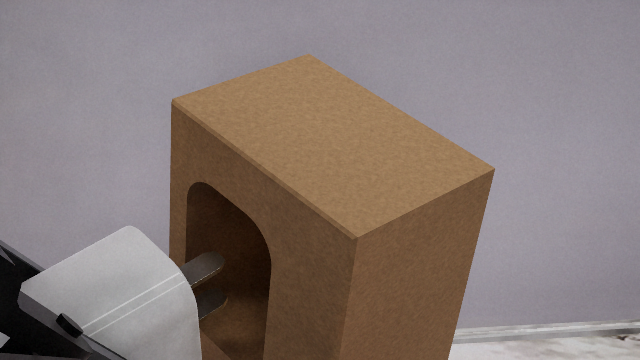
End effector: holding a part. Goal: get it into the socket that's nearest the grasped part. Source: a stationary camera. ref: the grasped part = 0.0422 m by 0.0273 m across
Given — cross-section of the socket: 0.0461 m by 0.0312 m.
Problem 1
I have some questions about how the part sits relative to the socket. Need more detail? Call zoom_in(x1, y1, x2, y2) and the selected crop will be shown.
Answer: zoom_in(10, 30, 340, 360)
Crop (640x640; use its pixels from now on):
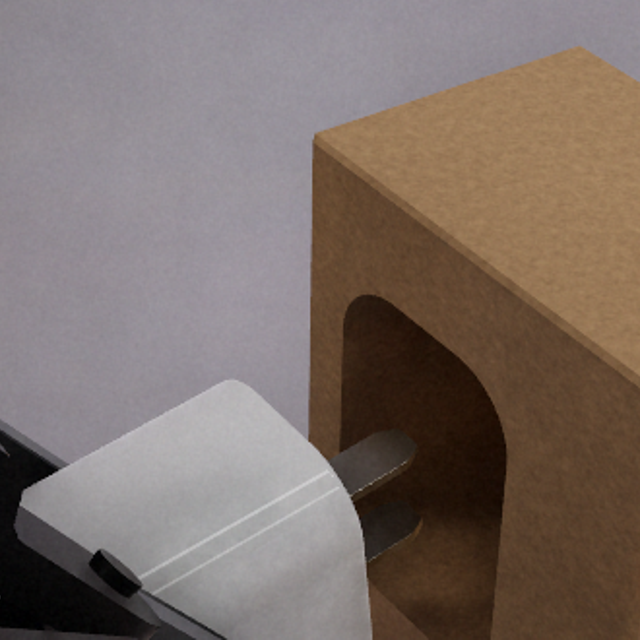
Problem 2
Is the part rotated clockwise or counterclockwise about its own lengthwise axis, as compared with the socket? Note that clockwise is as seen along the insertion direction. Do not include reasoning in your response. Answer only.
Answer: clockwise
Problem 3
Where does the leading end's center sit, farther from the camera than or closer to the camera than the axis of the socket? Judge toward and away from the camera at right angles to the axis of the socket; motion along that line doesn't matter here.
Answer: closer
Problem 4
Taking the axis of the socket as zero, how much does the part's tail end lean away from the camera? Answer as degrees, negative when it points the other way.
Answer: 5.8
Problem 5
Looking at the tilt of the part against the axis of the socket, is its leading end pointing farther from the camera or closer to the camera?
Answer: closer
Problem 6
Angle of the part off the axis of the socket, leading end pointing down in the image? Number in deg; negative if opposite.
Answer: -5.4
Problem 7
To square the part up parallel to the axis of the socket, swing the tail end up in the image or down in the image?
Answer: up
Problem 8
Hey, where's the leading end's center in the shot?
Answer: (411, 476)
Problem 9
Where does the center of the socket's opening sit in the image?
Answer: (416, 483)
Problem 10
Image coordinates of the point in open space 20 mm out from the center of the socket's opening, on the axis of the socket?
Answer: (277, 550)
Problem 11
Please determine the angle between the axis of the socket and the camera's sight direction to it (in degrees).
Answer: 61.3°
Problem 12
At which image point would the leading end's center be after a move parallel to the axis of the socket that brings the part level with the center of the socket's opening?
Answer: (419, 472)
